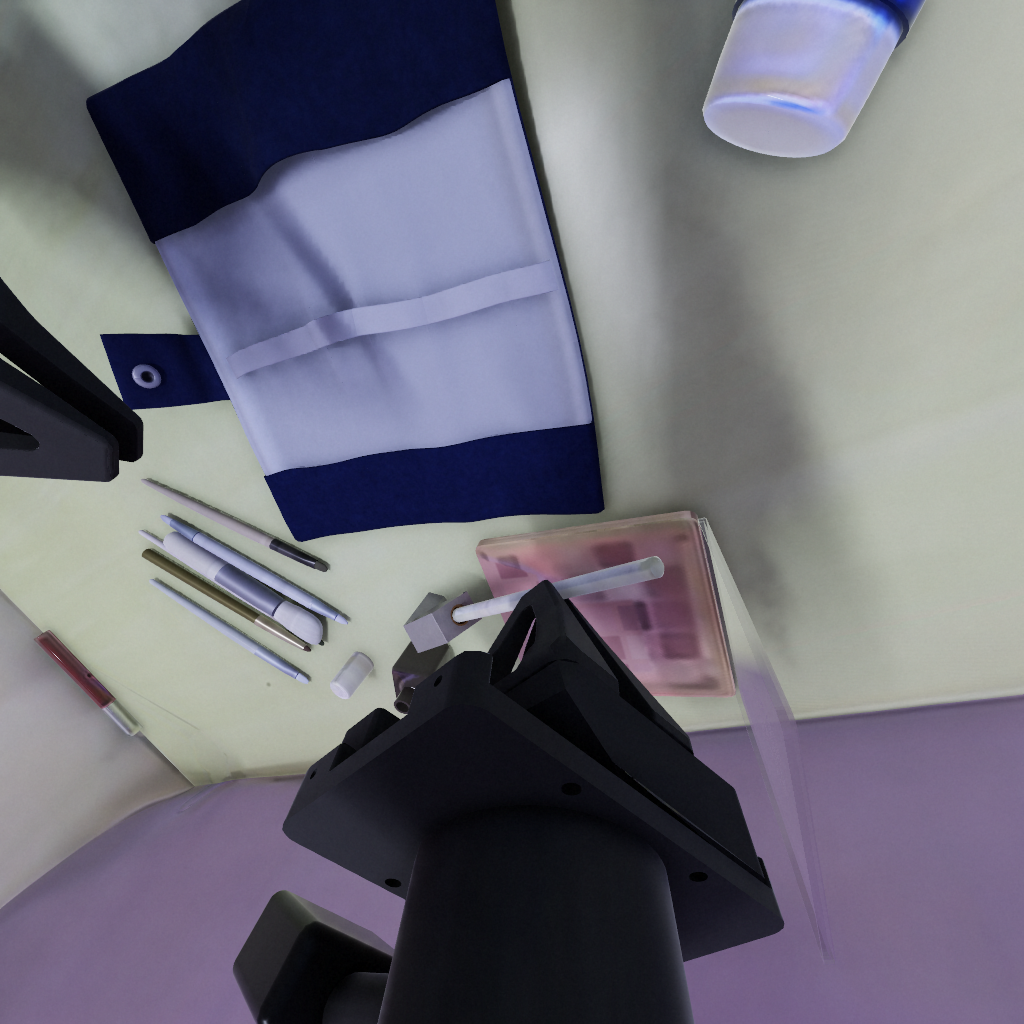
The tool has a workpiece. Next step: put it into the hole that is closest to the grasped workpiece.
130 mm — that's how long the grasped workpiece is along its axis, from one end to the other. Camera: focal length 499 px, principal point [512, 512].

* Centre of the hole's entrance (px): [460, 614]
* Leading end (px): [457, 615]
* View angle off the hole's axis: 31.7°
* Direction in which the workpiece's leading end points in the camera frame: [-0.58, 0.28, 0.77]
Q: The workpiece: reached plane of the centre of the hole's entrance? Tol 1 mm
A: Yes
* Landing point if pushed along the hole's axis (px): [457, 615]
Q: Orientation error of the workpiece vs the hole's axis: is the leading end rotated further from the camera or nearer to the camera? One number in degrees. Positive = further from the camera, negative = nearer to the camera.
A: +1.3
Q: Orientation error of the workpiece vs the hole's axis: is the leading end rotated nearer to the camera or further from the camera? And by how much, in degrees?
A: Further, 1.3°
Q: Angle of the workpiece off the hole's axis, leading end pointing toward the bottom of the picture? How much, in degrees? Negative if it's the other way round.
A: -4.5
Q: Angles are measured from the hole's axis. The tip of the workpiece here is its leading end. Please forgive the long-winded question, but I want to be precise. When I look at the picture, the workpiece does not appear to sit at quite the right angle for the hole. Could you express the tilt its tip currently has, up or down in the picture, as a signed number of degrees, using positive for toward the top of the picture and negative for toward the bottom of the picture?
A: +4.5°
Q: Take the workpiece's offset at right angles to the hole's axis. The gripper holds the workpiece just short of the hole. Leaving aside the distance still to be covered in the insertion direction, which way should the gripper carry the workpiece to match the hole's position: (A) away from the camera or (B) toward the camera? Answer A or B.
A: A
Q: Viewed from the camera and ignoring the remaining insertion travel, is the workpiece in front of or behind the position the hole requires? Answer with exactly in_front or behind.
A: in_front
